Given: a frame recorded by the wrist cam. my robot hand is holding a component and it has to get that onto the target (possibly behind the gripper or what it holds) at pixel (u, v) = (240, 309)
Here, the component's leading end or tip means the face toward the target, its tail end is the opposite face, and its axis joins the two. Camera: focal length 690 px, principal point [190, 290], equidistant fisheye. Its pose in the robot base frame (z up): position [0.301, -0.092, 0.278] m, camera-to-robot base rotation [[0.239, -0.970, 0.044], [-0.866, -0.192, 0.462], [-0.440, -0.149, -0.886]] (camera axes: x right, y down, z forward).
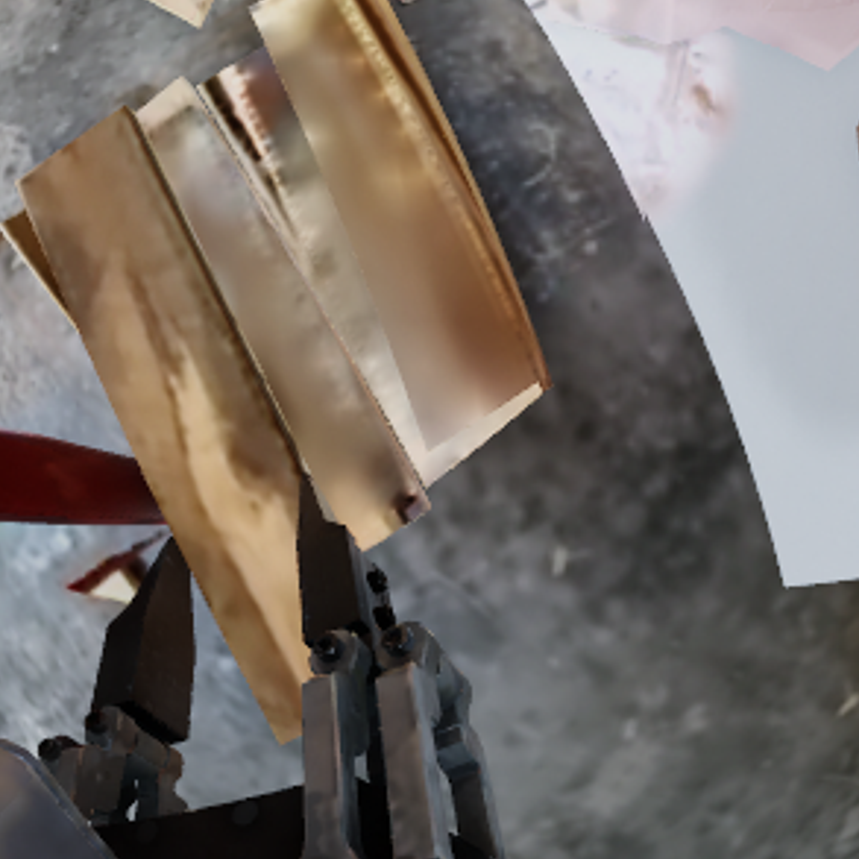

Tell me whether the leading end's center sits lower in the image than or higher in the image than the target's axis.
lower
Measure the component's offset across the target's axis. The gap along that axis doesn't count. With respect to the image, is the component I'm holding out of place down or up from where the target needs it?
down
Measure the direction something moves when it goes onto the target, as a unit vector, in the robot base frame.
[0.00, 0.00, -1.00]
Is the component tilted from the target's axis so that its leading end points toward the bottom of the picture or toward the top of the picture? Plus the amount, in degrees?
up, 1°
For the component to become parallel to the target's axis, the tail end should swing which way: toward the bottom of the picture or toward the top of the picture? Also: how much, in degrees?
up, 1°
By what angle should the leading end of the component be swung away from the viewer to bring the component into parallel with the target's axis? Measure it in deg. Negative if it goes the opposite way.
-4
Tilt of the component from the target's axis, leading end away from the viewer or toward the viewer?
away
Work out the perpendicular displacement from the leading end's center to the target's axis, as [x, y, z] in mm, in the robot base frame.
[33.6, 27.9, 0.0]
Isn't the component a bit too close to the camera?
Yes
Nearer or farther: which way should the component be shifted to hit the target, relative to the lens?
Farther
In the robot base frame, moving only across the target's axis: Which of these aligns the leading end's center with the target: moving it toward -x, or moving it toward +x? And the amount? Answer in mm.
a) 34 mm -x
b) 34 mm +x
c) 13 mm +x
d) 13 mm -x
b
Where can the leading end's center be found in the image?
[208, 416]
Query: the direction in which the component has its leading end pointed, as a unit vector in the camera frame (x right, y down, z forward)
[0.38, 0.12, 0.92]
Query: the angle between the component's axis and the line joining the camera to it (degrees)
21°
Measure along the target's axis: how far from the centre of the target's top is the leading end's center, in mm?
Unclear from this far: probably 66 to 93 mm. A closer look would settle it.
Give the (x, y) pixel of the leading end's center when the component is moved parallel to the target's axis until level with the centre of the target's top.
[286, 413]
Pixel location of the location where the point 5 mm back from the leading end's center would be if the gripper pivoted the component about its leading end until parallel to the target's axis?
[201, 417]
